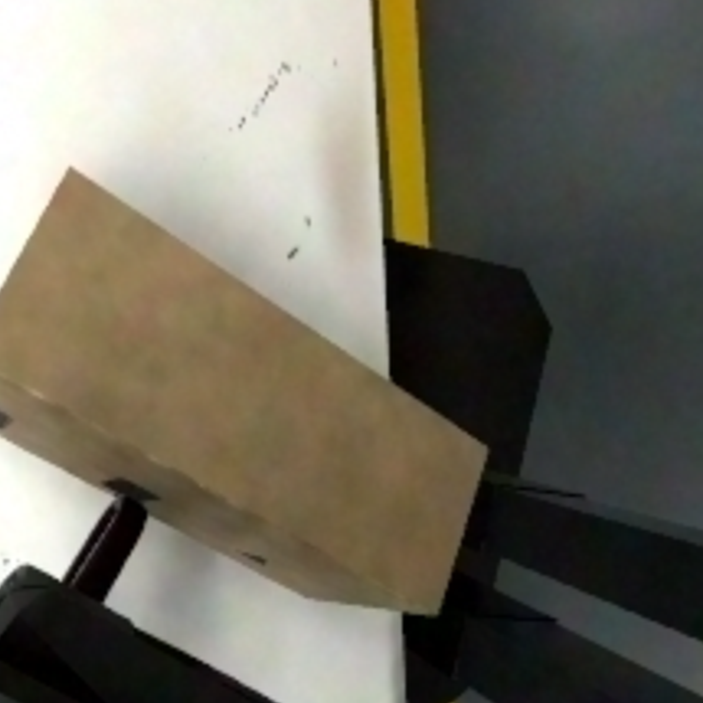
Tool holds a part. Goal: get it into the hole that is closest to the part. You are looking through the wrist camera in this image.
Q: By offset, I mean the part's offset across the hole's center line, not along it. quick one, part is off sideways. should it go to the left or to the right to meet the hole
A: to the left

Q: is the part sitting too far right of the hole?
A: yes

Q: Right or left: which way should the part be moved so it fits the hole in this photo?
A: left

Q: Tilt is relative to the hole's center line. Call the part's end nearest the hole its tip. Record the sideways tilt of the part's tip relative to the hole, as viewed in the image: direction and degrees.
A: Right, 6°

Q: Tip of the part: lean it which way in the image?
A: Left

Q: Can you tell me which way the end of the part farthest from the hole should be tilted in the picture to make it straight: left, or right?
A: Right

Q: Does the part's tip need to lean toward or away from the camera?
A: It needs to lean away from the camera.
